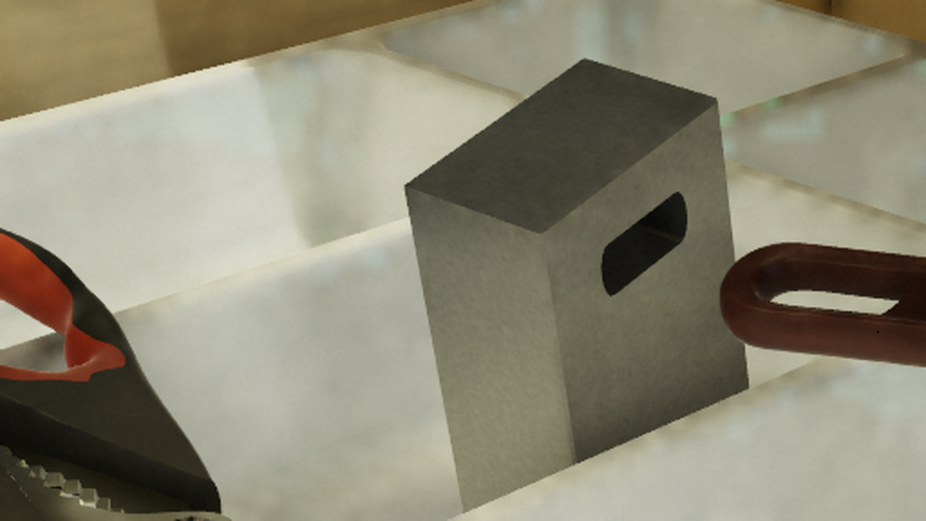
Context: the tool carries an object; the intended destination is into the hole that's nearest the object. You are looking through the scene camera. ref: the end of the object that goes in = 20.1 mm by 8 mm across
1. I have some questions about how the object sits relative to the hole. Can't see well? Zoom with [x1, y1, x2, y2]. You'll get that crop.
[436, 0, 926, 490]
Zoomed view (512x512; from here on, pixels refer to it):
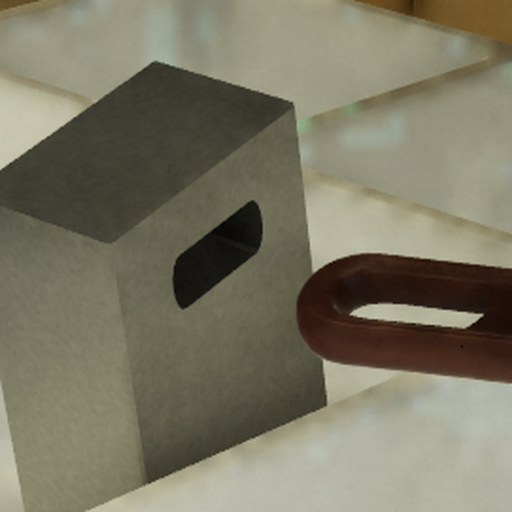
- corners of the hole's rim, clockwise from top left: [169, 263], [259, 193], [265, 246], [176, 316]
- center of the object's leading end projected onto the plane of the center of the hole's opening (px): [227, 274]
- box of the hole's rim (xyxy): [169, 193, 265, 316]
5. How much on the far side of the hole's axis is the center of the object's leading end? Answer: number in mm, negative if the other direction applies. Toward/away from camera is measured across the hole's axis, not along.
+4
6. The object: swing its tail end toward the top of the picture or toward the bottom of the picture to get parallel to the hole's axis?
down
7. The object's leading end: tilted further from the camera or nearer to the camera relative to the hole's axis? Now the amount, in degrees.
nearer, 7°
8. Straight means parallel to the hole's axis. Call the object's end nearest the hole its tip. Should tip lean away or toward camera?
away
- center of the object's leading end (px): [302, 301]
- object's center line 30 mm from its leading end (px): [489, 325]
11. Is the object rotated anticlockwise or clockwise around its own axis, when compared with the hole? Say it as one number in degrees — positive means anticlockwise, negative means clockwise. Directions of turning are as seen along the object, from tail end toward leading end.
+5
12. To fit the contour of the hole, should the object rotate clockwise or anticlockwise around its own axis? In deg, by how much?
clockwise, 5°
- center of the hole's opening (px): [218, 254]
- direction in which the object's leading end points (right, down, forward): [-0.85, -0.11, 0.51]
